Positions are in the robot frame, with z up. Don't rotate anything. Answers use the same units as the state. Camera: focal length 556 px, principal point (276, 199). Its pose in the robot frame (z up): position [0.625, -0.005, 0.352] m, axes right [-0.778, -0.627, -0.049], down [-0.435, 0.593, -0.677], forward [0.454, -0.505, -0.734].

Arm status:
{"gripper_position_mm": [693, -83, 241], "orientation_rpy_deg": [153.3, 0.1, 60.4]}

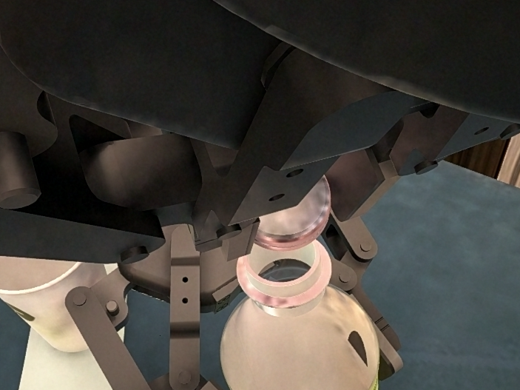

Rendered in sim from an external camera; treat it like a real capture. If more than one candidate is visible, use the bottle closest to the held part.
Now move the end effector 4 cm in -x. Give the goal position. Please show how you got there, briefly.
Now at [693, -83, 241]
Move by [-40, 0, 0]
x: 693 - 40 = 653
y: -83 + 0 = -83
z: 241 + 0 = 241
=> [653, -83, 241]
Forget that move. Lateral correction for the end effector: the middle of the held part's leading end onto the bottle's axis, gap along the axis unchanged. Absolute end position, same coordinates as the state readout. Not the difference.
[694, -83, 241]
